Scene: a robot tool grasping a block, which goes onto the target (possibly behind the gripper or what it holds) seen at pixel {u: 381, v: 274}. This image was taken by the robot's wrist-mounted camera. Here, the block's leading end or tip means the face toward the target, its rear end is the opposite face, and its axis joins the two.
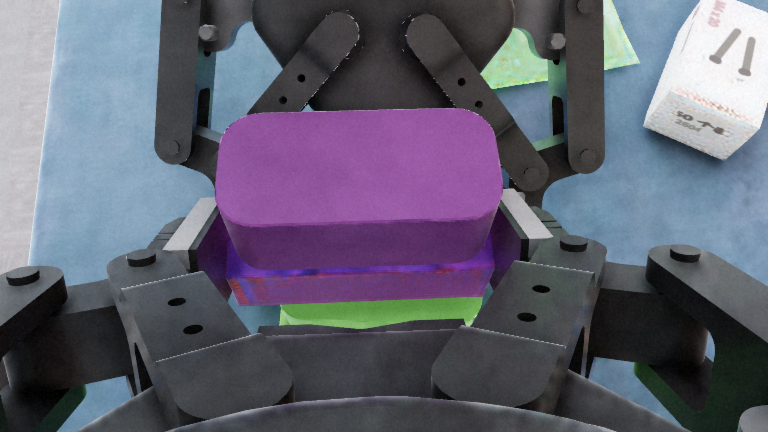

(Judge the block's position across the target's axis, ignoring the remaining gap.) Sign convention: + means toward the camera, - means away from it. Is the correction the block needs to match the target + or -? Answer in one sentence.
The correction is +.
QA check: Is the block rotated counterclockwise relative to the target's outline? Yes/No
Yes
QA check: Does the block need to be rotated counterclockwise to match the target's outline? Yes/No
No
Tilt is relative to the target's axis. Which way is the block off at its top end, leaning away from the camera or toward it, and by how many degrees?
Away from the camera, 6°
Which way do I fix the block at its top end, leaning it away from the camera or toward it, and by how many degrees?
Toward the camera, 6°
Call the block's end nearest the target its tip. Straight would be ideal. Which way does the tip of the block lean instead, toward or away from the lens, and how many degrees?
Toward the lens, 6°
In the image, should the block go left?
No
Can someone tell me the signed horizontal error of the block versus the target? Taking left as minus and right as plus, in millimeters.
-5.8 mm
